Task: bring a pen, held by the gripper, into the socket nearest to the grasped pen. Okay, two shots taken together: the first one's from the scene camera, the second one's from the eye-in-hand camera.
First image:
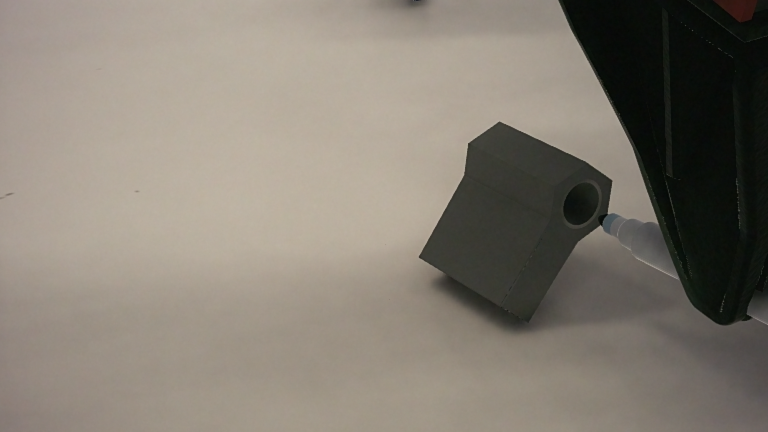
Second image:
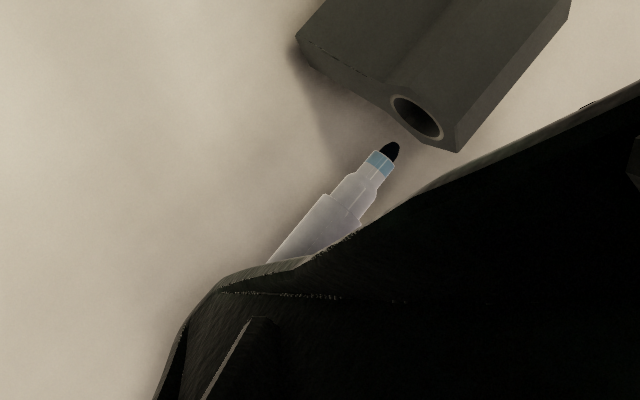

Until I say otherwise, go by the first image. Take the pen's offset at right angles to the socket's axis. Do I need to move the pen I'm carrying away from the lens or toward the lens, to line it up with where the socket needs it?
I need to move it toward the lens.

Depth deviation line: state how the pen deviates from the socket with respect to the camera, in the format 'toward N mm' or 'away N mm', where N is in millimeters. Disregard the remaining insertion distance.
away 2.3 mm

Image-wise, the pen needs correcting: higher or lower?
Higher

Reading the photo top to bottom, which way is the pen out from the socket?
Toward the bottom

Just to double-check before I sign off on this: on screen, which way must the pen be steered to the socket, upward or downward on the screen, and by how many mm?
Upward, 1.0 mm
